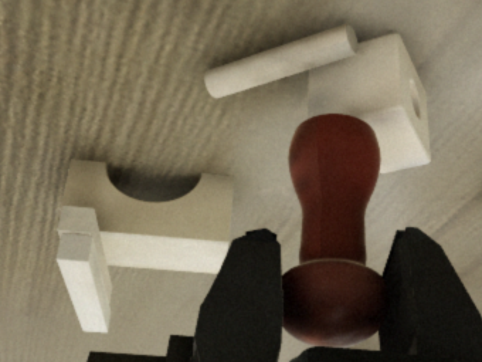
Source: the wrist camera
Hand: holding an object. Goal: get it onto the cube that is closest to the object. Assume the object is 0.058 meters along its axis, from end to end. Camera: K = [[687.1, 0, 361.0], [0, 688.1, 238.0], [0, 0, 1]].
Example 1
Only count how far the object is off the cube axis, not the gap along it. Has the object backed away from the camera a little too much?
No

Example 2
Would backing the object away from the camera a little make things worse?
No

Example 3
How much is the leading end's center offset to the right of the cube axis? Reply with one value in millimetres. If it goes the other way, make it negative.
-10.2

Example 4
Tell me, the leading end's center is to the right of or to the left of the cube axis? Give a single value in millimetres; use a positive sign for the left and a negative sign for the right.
10.2

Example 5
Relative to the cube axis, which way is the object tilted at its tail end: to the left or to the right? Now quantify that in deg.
left, 1°
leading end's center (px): [335, 137]
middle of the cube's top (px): [371, 149]
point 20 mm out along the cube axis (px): [372, 208]
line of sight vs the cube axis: 56°
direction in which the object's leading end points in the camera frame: [0.00, -0.89, 0.45]
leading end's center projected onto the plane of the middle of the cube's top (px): [335, 117]
